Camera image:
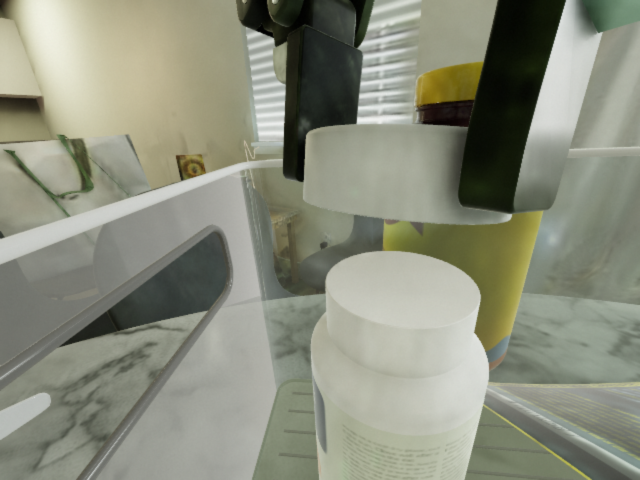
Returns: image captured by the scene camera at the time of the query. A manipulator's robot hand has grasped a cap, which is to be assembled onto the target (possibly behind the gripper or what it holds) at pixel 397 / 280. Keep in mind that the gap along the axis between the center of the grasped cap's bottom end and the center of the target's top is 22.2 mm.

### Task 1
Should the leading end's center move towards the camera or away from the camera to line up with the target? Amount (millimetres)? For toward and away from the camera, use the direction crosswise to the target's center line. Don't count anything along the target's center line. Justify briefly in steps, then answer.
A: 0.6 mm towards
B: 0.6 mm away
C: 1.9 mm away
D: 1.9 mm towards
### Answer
Leading end at (397, 205), target at (397, 280)
Gap along the axis ≈ 22.2 mm
Pushed straight on, it lands at (393, 283)
Its miss has a component of 3.4 px towards the camera
Scale that way ≈ 1.79 px/mm
Offset = 3.4 / 1.79 = 1.9 mm
=> C
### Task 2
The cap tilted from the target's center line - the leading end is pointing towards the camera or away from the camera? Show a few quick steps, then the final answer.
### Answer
Leading end at (397, 205)
10 mm back along its center line: (403, 163)
If it were straight, that would be at (400, 163)
The difference has a component of 0.7 px away from the camera
At about 0.53 px/mm, that's 0.7 / 0.53 = 1.3 mm
Its tail end leans asin(1.3 / 10) = 7° that way, so its leading end points towards the camera
=> towards
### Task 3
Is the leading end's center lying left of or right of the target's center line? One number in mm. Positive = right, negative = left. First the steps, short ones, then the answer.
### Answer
Leading end at (397, 205), target at (397, 280)
Gap along the axis ≈ 22.2 mm
Pushed straight on, it lands at (393, 283)
Its miss has a component of 4.4 px left
Scale that way ≈ 3.71 px/mm
Offset = 4.4 / 3.71 = 1.2 mm
=> -1.2
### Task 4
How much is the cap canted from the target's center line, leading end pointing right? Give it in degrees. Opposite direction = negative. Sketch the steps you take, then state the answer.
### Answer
Leading end at (397, 205)
10 mm back along its center line: (403, 163)
If it were straight, that would be at (400, 163)
The difference has a component of 3.1 px right
At about 4.4 px/mm, that's 3.1 / 4.4 = 0.7 mm
Its tail end leans asin(0.7 / 10) = 4° that way, so its leading end points left
=> -4
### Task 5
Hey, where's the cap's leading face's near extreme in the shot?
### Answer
(397, 221)
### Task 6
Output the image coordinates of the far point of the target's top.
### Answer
(399, 250)
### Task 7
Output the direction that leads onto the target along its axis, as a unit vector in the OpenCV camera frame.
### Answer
[0.04, 0.93, 0.37]
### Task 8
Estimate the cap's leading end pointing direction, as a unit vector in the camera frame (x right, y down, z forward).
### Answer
[-0.06, 0.96, 0.26]
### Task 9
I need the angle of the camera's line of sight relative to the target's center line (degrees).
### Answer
60
